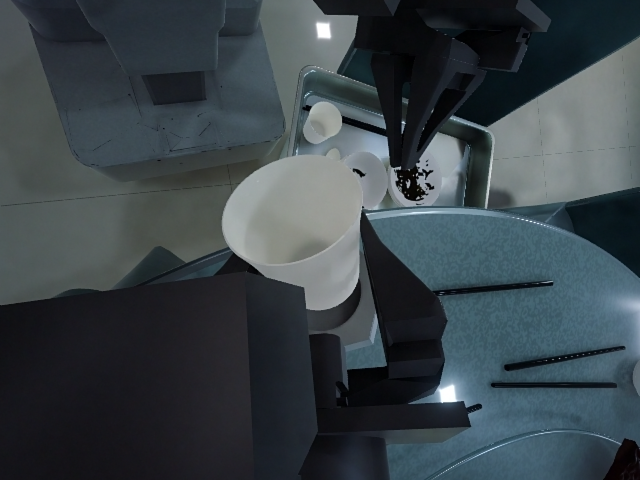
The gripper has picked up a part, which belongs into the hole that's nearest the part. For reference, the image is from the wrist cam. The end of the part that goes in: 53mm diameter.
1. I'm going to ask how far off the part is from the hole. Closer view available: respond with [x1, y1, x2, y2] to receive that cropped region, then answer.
[230, 180, 420, 370]
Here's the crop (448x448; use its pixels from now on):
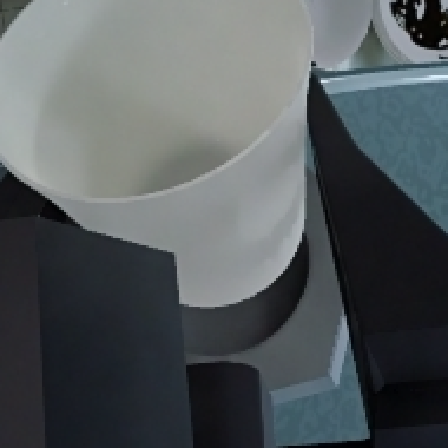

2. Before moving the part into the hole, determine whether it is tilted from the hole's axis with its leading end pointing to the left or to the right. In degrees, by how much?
0.1° left

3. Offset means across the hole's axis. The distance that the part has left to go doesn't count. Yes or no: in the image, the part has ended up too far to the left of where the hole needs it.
No

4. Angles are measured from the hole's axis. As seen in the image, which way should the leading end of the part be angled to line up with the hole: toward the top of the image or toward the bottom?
top

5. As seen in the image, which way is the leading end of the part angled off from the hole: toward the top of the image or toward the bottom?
bottom
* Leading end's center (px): [215, 224]
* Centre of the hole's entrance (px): [215, 259]
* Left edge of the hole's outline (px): [126, 264]
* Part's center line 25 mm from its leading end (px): [195, 178]
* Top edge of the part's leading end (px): [218, 152]
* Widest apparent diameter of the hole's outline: 188 px
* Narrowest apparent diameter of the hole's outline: 177 px
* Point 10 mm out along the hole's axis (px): [208, 251]
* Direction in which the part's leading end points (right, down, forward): [0.21, 0.57, 0.80]
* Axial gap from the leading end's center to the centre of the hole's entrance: 28 mm
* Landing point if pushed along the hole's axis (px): [233, 251]
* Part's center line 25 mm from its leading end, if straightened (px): [194, 194]
